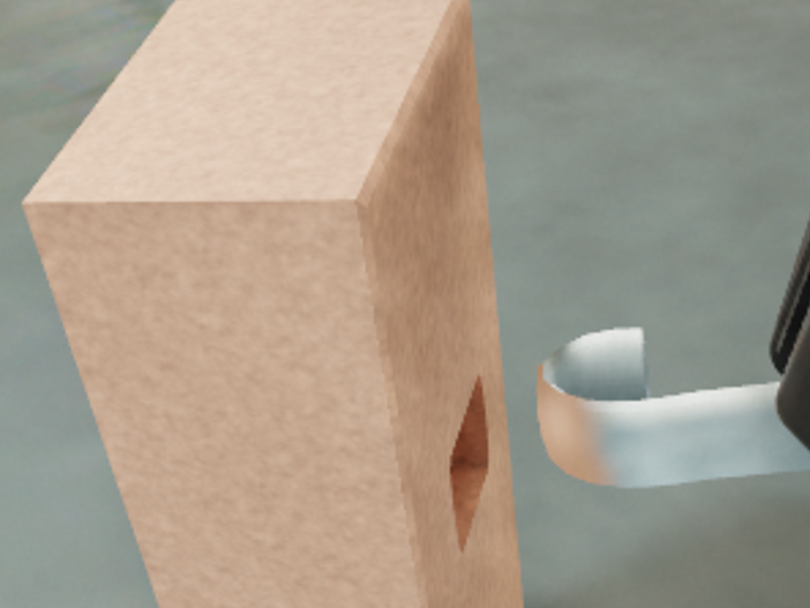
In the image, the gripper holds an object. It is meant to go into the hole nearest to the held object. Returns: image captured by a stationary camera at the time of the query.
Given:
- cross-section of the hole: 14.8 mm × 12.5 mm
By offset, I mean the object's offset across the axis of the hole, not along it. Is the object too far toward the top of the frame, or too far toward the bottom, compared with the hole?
Too far toward the top

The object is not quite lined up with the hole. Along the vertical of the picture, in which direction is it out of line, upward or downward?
Upward

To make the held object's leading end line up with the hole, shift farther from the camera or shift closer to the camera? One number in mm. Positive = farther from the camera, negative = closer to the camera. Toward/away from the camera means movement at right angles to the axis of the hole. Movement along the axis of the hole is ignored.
-0.7

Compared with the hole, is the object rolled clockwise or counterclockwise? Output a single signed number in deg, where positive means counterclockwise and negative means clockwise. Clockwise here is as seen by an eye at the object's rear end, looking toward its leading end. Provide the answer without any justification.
1.2

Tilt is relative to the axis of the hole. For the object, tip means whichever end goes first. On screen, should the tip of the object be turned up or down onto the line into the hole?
up
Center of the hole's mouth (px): (470, 463)
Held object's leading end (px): (540, 414)
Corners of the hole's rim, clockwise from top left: (480, 366), (490, 461), (460, 561), (448, 466)
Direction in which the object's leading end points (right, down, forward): [-0.93, 0.07, 0.37]
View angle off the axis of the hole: 78.0 degrees
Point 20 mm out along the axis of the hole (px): (685, 477)

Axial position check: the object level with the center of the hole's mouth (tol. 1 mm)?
No
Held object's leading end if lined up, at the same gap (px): (535, 467)
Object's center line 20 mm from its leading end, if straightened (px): (763, 425)
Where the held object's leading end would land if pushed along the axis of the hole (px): (476, 410)
